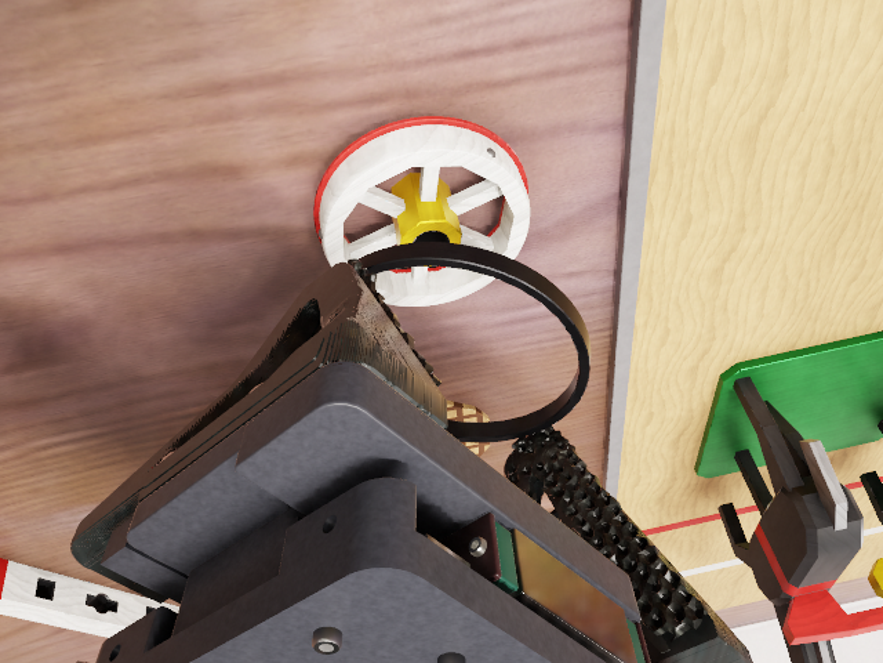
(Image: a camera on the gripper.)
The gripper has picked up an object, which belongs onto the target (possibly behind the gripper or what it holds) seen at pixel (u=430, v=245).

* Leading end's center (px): [452, 345]
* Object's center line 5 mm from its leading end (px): [449, 359]
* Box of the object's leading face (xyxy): [320, 241, 590, 426]
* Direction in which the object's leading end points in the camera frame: [0.17, -0.73, 0.66]
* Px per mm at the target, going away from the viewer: 2.4
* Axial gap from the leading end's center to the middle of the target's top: 44.8 mm
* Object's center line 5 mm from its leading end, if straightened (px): [455, 360]

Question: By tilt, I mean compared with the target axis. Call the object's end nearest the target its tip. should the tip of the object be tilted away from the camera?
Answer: no

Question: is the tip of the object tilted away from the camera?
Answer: yes

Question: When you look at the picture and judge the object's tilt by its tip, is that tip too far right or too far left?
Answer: The tip is too far right.

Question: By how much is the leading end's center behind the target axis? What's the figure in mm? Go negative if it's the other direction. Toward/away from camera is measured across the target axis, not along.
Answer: -5.5

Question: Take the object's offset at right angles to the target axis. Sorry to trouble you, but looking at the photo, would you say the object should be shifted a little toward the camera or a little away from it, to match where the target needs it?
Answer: away
